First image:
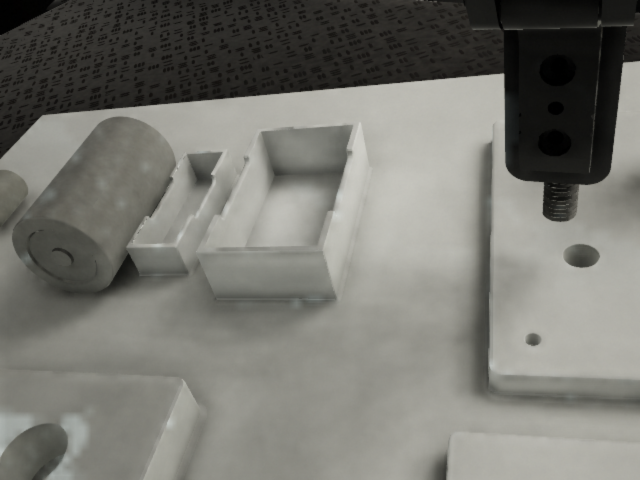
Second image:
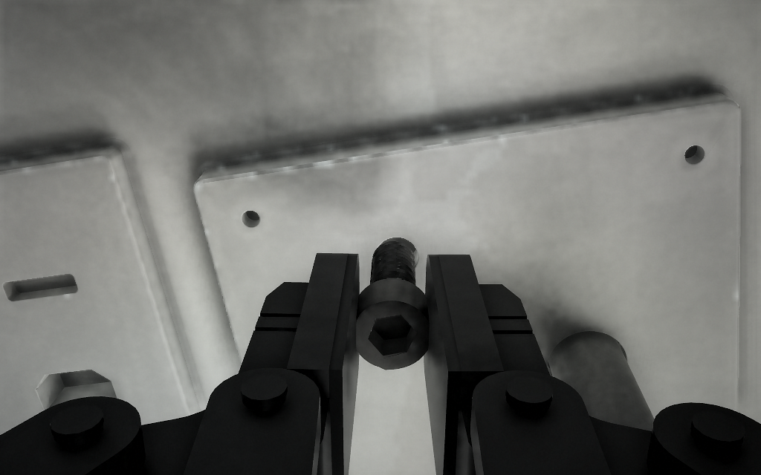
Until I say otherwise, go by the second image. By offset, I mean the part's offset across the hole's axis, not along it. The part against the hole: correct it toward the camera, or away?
away
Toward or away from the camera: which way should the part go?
Away from the camera
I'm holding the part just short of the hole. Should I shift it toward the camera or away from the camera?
I should shift it away from the camera.
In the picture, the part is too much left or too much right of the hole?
Too much left
